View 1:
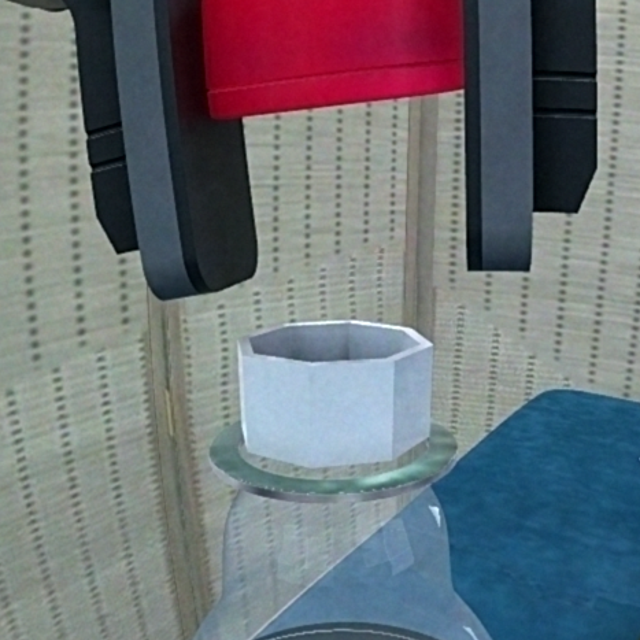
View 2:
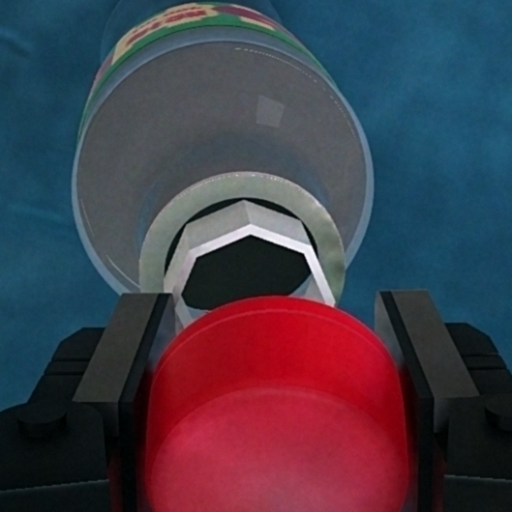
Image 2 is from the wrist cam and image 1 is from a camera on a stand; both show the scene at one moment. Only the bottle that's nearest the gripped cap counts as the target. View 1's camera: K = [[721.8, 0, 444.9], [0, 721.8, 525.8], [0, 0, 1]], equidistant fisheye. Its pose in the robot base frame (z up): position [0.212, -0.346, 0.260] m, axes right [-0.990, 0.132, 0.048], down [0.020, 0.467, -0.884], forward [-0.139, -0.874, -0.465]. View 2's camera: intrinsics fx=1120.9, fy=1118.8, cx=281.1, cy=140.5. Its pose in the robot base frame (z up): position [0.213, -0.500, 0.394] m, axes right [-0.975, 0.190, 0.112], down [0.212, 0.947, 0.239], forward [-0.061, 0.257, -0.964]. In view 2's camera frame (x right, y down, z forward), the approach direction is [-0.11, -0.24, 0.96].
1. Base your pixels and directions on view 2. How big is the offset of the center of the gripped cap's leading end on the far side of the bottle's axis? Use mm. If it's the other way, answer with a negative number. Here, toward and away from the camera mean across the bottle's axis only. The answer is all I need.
0
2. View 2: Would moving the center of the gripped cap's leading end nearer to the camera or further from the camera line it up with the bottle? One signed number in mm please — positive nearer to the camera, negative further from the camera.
0
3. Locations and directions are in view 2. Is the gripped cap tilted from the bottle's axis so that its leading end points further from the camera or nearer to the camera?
nearer
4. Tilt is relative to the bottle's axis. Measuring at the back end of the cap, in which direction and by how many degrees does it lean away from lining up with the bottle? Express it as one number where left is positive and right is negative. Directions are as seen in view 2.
+8°
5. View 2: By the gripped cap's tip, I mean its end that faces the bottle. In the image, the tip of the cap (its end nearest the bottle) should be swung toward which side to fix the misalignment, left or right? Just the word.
left
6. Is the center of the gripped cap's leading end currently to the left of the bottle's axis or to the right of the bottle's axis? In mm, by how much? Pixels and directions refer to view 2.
0 mm
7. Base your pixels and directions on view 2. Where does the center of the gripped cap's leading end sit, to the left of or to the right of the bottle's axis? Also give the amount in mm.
0 mm
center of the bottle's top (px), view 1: [332, 340]
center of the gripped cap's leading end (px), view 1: [340, 97]
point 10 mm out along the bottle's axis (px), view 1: [333, 261]
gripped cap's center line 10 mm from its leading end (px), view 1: [332, 17]
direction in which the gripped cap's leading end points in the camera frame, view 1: [0.06, 0.78, 0.62]
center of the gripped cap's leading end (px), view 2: [275, 401]
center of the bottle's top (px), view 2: [250, 305]
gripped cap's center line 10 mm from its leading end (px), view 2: [276, 456]
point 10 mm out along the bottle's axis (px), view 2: [256, 332]
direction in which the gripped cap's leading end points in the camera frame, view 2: [-0.01, -0.42, 0.91]
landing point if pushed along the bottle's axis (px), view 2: [253, 306]
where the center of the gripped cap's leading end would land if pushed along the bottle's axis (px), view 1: [336, 340]
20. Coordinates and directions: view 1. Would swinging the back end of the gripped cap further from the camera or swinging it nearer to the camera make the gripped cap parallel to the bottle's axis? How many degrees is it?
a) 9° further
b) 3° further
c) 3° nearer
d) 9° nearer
a
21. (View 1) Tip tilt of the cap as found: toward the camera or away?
As found, the tip is tilted 9° away from the camera.
